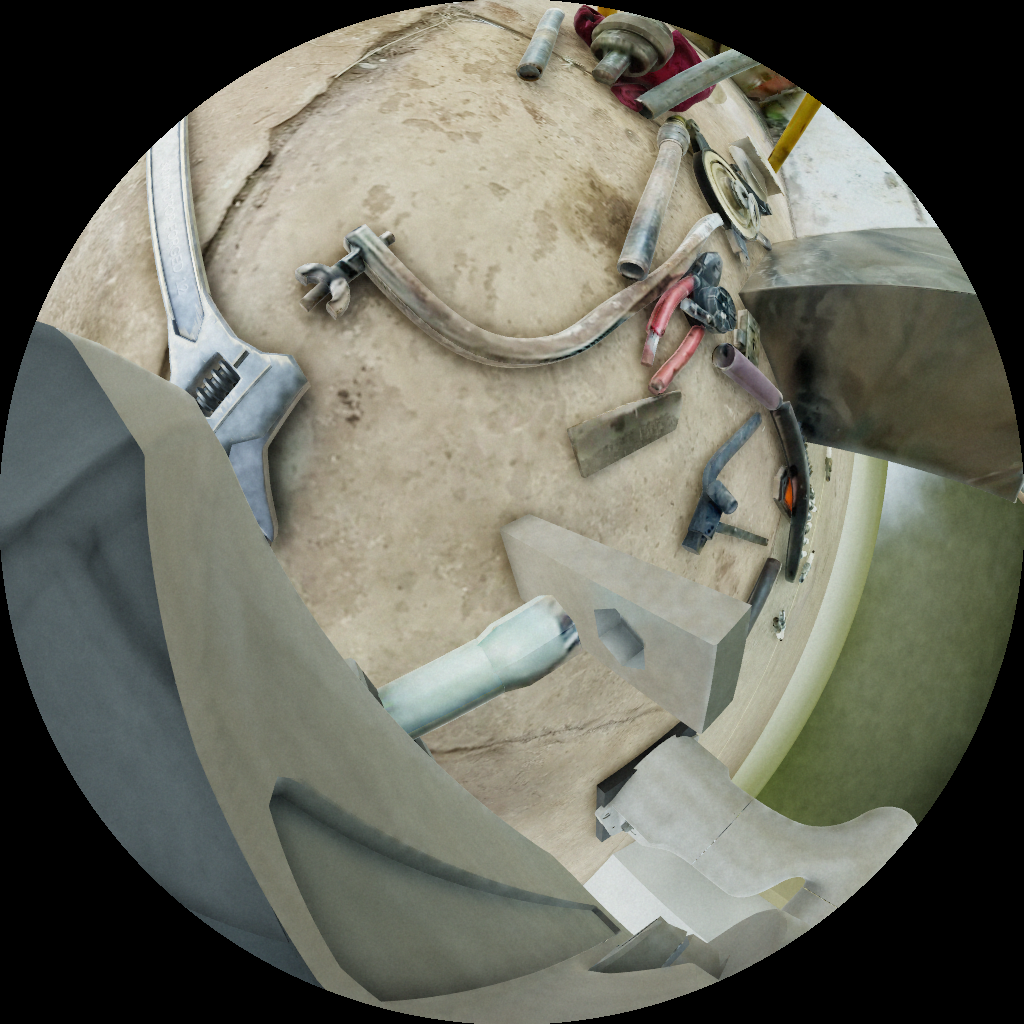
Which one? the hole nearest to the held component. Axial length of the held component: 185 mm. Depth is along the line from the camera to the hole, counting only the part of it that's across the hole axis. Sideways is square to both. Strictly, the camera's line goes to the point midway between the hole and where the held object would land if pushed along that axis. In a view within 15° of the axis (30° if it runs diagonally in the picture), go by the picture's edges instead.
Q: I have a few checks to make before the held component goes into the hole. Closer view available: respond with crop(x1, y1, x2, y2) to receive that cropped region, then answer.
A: crop(330, 350, 750, 770)
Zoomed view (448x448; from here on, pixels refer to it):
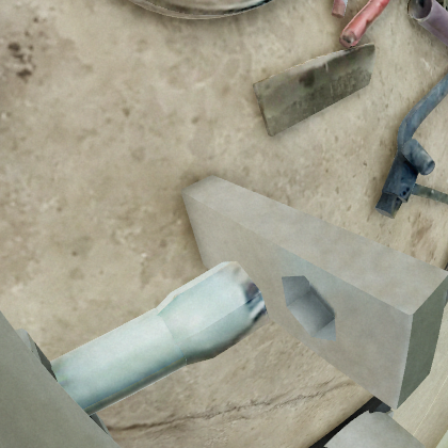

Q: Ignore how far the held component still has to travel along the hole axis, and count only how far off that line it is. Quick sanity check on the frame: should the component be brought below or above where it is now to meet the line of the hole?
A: Below

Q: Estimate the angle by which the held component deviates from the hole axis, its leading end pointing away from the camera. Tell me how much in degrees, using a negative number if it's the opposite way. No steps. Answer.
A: -4.5

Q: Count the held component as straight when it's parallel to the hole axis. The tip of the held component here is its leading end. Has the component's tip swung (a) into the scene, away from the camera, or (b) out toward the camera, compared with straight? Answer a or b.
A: b
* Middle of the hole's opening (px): (308, 308)
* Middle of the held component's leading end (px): (247, 289)
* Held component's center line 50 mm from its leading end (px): (116, 364)
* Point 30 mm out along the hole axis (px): (239, 355)
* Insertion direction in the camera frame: [0.85, -0.38, 0.37]
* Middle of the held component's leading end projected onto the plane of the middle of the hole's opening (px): (282, 267)
